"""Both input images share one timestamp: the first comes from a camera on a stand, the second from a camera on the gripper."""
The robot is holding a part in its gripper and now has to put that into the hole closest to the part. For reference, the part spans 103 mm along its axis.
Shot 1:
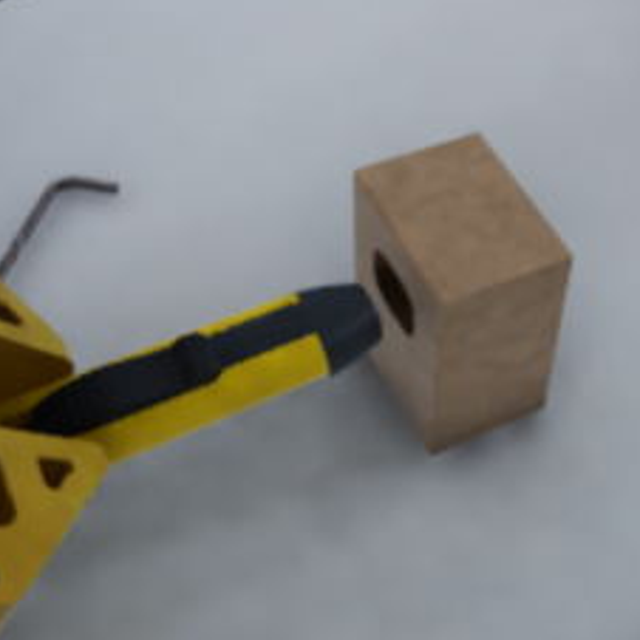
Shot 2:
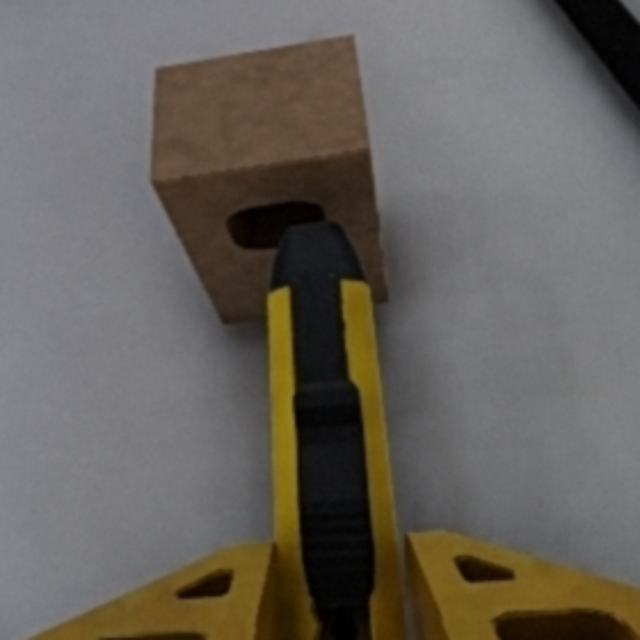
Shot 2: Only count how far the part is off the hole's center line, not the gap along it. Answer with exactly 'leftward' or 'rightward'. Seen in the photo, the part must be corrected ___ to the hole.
leftward

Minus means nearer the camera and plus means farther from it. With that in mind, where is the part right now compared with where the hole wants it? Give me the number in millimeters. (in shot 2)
-6.5 mm

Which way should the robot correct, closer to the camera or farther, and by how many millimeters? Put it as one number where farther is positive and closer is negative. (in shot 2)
+6.5 mm

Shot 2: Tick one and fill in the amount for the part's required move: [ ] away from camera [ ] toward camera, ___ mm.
Away from camera, 6.5 mm

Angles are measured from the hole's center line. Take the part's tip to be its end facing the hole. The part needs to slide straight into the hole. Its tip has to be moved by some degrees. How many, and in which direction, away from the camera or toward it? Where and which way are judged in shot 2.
5 degrees, away from the camera.

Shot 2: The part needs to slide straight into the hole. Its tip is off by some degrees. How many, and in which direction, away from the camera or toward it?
5 degrees, toward the camera.
